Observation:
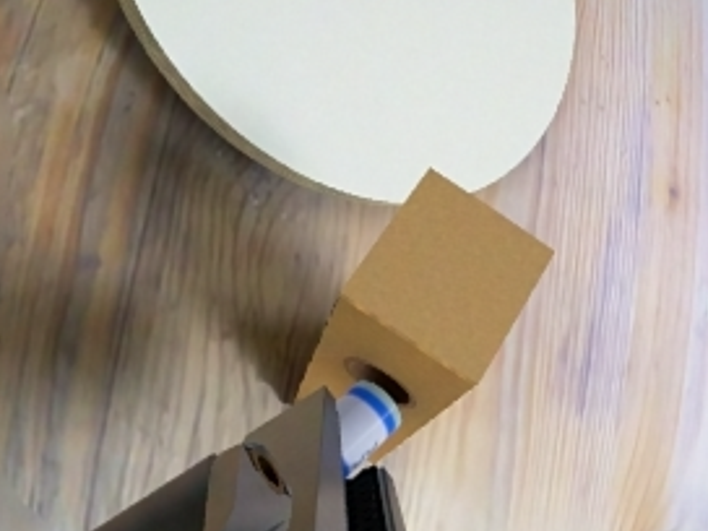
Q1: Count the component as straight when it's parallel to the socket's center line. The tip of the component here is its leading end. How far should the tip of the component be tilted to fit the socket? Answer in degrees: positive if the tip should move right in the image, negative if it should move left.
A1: -11.8°
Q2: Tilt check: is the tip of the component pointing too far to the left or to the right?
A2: right
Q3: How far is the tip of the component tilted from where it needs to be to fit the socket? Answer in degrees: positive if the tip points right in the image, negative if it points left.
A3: +11.8°
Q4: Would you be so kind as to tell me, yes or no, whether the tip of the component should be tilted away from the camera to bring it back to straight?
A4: No
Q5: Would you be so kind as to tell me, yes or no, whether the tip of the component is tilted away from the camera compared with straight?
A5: Yes
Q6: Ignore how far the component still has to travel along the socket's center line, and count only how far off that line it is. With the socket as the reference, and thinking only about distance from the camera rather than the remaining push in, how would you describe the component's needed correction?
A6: Closer to the camera
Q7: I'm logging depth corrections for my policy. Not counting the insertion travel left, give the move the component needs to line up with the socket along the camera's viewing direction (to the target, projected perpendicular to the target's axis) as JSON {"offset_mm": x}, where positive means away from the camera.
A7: {"offset_mm": -3.2}
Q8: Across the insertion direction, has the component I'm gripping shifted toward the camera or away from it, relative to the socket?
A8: It has shifted away from the camera.
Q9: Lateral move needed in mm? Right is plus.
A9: -2.5 mm
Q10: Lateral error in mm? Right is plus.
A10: 2.5 mm
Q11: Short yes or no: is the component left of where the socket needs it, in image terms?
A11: No
